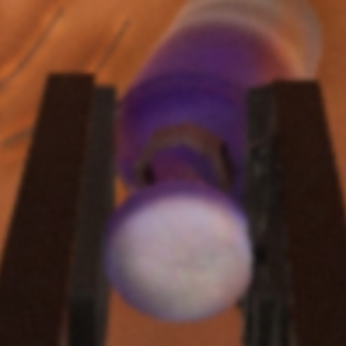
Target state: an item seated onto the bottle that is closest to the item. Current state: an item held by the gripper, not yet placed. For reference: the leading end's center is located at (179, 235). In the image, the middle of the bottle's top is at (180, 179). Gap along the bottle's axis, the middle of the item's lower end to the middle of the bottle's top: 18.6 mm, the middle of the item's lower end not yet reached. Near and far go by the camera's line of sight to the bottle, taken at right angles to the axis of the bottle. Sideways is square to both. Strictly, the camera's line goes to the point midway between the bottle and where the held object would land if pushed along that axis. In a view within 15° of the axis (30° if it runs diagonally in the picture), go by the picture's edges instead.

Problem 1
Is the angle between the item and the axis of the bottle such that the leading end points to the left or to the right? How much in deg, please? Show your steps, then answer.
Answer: Leading end at (179, 235)
10 mm back along its center line: (179, 280)
If it were straight, that would be at (160, 280)
The difference has a component of 16.6 px to the right
At about 8.67 px/mm, that's 16.6 / 8.67 = 1.9 mm
Its rear end leans asin(1.9 / 10) = 11° that way, so its leading end points to the left
Final answer: 11 degrees left
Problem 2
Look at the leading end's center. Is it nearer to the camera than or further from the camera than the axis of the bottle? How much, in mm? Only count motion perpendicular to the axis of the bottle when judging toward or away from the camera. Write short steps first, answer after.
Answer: Leading end at (179, 235), bottle at (180, 179)
Gap along the axis ≈ 18.6 mm
Pushed straight on, it lands at (210, 163)
Its miss has a component of 27.1 px nearer to the camera
Scale that way ≈ 6.55 px/mm
Offset = 27.1 / 6.55 = 4.1 mm
Final answer: 4.1 mm nearer
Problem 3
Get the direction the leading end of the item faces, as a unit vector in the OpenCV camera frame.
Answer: [-0.02, -0.25, 0.97]
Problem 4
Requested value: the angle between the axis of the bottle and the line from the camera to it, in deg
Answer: 31
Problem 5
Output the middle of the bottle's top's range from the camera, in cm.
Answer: 20.9 cm
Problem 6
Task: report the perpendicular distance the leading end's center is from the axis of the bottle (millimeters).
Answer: 5.0
